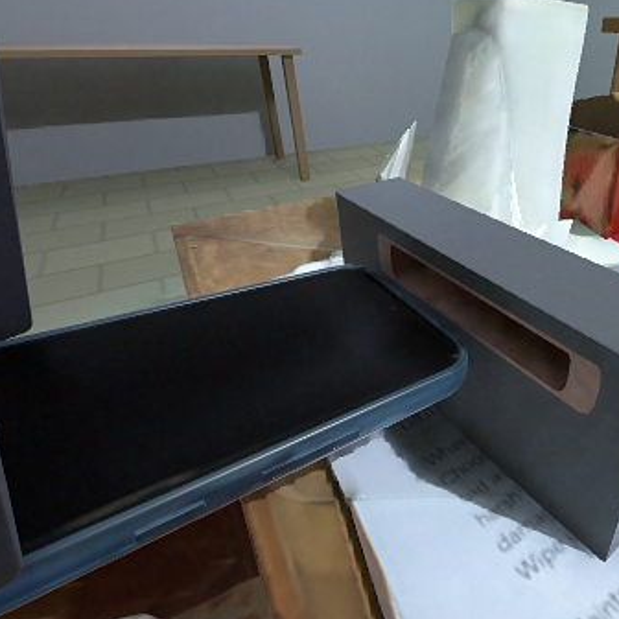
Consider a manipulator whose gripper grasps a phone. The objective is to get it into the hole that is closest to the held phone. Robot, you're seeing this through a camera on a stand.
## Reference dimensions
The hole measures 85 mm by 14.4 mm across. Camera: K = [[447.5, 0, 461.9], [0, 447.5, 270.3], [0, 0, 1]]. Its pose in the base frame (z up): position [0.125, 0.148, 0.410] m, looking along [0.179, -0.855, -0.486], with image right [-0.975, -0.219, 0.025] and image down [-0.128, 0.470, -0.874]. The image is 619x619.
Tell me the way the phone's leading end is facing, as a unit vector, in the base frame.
[-0.62, -0.78, -0.08]
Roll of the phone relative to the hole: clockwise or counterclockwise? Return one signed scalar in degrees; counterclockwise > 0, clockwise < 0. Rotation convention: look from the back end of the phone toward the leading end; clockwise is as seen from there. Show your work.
Across its leading end, its midline runs from [412, 322] to [413, 299]
Matched to the hole, that would run from [412, 322] to [413, 299]
So it's rolled about 0°
=> 0
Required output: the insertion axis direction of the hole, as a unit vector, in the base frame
[-0.59, -0.81, 0.00]
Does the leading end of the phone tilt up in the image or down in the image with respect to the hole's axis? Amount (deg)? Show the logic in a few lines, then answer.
Leading end at [413, 310]
50 mm back along its center line: [276, 355]
If it were straight, that would be at [280, 368]
The difference has a component of 13.3 px up in the image
At about 3.27 px/mm, that's 13.3 / 3.27 = 4.1 mm
Its back end leans asin(4.1 / 50) = 5° that way, so its leading end points down in the image
=> down, 5 degrees
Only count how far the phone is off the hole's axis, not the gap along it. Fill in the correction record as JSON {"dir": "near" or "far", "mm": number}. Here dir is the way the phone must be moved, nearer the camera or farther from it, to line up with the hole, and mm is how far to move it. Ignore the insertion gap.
{"dir": "near", "mm": 26.8}
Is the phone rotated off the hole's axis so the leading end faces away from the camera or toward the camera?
away
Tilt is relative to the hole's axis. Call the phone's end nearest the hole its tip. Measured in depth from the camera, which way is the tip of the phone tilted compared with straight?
Away from the camera
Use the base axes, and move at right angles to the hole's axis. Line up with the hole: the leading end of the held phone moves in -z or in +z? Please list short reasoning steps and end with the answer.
Move down in the image ≈ 5.9 mm, along [-0.52, 0.39, -0.76]
Move away from the camera ≈ -26.8 mm, along [0.61, -0.45, -0.65]
z: 5.9 × -0.76 + -26.8 × -0.65 = 12.9 mm
=> +z
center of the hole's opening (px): [462, 307]
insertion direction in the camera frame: [0.75, -0.30, 0.58]
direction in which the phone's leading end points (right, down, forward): [0.77, -0.22, 0.60]
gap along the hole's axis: 3.0 mm
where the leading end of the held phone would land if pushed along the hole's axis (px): [419, 308]
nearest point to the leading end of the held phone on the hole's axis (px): [455, 310]
